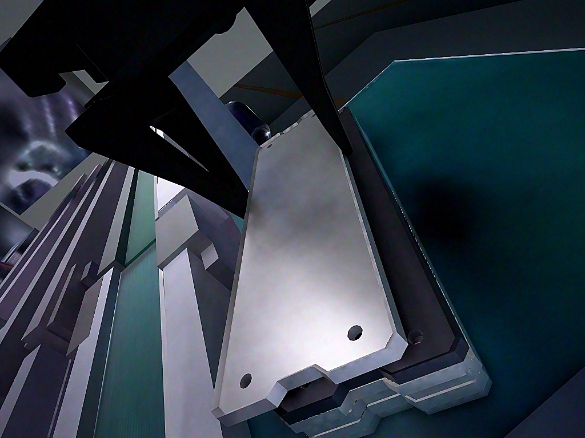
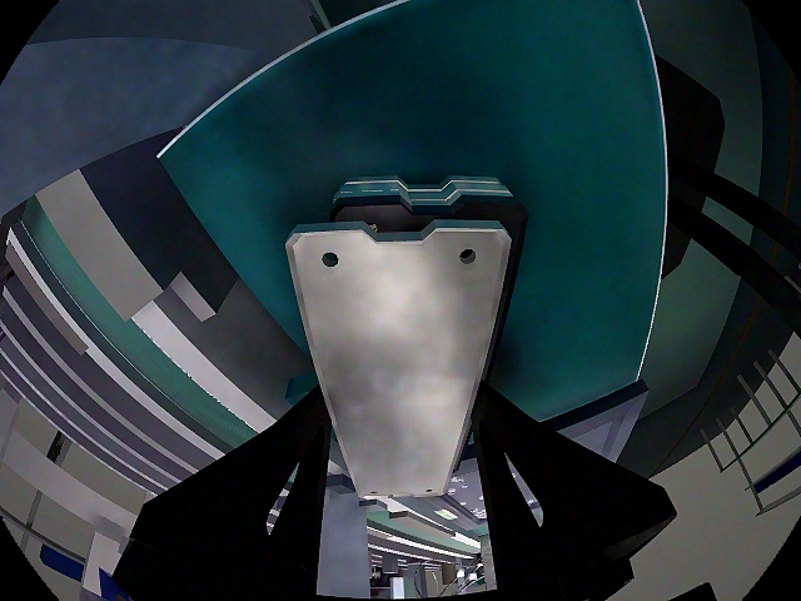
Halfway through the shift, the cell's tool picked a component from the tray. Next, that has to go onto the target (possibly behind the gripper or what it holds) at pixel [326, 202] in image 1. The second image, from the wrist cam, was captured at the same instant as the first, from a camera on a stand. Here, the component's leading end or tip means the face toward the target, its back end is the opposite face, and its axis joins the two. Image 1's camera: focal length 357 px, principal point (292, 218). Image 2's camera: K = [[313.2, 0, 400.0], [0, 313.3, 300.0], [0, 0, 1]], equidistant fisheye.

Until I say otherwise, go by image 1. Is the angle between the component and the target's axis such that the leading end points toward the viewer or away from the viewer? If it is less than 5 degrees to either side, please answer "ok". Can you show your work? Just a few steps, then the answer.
If it were straight, the component would be seen about 63° from end-on
It's seen about 64° from end-on
Its back end leans 64 - 63 = 1° away from the viewer, so its leading end points toward the viewer
Final answer: ok
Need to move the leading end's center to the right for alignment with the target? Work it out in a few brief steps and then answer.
Leading end at (297, 202), target at (326, 202)
Gap along the axis ≈ 8.6 mm
Pushed straight on, it lands at (308, 216)
Its miss has a component of 22.4 px to the left
Scale that way ≈ 2.34 px/mm
Offset = 22.4 / 2.34 = 9.6 mm
Final answer: yes
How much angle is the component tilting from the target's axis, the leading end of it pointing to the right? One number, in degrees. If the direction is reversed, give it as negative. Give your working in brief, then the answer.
Leading end at (297, 202)
10 mm back along its center line: (282, 185)
If it were straight, that would be at (283, 185)
The difference has a component of 0.2 px to the left
At about 2.47 px/mm, that's 0.2 / 2.47 = 0.1 mm
Its back end leans asin(0.1 / 10) = 1° that way, so its leading end points to the right
Final answer: 1
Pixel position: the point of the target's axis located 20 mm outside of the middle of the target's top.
(299, 168)
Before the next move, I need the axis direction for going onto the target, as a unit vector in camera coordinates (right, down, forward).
[0.57, 0.66, 0.48]
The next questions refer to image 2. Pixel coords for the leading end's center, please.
(400, 424)
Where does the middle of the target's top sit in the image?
(422, 402)
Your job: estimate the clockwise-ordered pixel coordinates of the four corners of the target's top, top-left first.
(326, 202), (531, 201), (457, 471), (373, 476)
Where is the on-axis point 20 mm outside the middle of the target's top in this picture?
(427, 445)
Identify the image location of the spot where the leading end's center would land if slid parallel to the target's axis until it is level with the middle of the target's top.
(399, 406)
